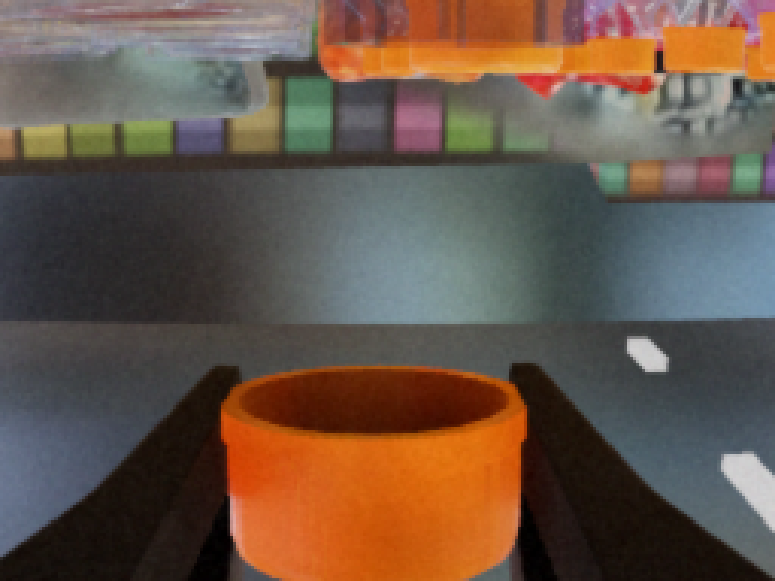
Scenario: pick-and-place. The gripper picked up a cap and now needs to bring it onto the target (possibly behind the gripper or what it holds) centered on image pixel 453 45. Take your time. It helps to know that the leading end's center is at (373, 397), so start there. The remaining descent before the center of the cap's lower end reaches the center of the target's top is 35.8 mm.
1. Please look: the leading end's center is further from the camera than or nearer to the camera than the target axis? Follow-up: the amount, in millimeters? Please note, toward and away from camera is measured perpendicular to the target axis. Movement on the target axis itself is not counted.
Can't tell exactly from this view: somewhere between 11.0 mm nearer and 14.0 mm further. A closer look or another angle would help.
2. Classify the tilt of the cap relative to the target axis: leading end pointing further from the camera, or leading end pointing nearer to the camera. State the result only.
further
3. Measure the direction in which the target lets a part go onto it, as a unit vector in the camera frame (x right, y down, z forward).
[0.00, -0.99, -0.13]
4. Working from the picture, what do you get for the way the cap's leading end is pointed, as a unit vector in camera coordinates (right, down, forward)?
[-0.01, -1.00, -0.07]
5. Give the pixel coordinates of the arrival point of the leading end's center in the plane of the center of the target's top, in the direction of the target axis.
(372, 44)
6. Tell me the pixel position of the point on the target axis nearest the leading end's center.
(451, 390)
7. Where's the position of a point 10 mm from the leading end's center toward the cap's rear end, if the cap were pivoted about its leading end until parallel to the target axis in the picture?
(374, 487)
